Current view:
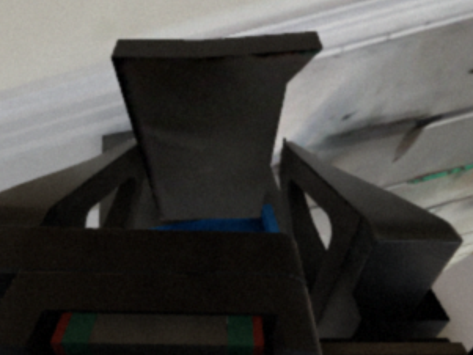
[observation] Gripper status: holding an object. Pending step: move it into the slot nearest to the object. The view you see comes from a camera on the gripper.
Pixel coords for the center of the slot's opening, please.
[211, 232]

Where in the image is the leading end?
[210, 210]

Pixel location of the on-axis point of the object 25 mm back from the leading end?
[206, 184]

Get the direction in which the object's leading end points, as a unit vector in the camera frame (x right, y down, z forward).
[0.03, 0.67, 0.74]

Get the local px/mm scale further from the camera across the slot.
1.9

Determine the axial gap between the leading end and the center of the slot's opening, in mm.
1

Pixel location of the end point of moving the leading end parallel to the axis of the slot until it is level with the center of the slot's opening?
[210, 211]

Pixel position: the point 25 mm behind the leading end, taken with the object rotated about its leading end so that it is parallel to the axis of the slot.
[206, 187]

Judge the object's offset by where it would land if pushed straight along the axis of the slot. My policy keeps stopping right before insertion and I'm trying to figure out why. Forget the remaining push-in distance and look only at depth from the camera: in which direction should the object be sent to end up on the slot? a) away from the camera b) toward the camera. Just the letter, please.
b

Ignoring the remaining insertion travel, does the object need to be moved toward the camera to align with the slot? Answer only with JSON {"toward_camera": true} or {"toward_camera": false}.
{"toward_camera": true}

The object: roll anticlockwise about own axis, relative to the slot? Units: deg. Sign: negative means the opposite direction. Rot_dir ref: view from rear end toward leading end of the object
-10.9

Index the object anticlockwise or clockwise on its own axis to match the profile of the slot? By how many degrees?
10.9° anticlockwise

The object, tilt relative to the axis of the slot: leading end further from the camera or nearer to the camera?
Nearer

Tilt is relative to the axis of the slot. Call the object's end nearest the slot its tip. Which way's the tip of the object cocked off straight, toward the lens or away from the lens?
Toward
